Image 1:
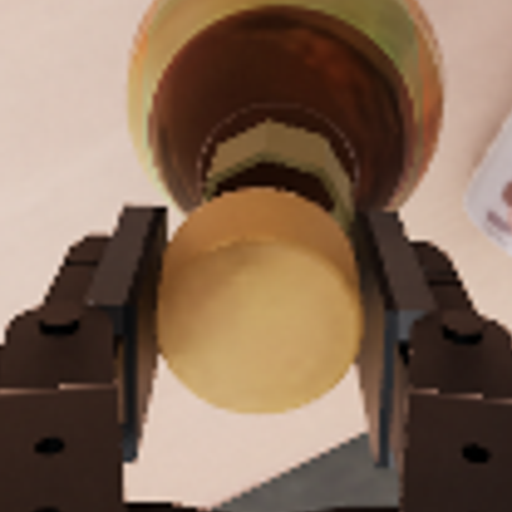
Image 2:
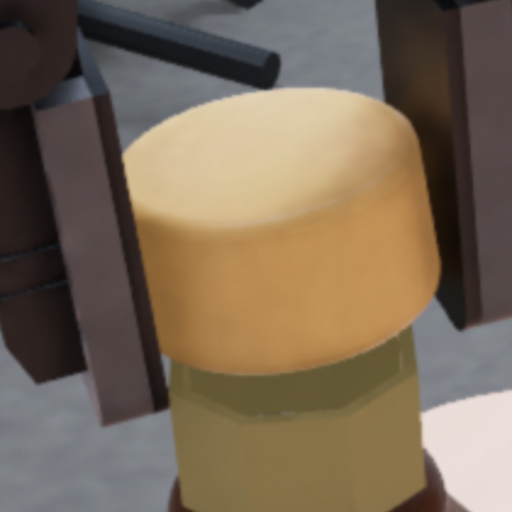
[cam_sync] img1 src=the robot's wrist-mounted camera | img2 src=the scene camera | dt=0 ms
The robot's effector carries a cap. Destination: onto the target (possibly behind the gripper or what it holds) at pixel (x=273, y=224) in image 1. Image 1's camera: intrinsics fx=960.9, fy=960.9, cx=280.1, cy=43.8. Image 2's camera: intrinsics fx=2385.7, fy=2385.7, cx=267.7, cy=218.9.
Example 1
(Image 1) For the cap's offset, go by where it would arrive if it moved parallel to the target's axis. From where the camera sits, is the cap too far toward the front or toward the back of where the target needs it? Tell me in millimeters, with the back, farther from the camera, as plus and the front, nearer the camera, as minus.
+7.7 mm
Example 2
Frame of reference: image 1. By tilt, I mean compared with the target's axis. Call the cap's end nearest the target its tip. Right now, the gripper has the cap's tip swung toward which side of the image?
Left
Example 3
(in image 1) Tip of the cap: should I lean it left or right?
Right.
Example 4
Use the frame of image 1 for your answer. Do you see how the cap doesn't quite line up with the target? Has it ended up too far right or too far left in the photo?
It's ended up too far left.
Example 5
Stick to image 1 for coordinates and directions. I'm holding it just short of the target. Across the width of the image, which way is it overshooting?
To the left.
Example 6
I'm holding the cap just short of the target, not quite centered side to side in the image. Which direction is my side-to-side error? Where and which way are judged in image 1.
Leftward.
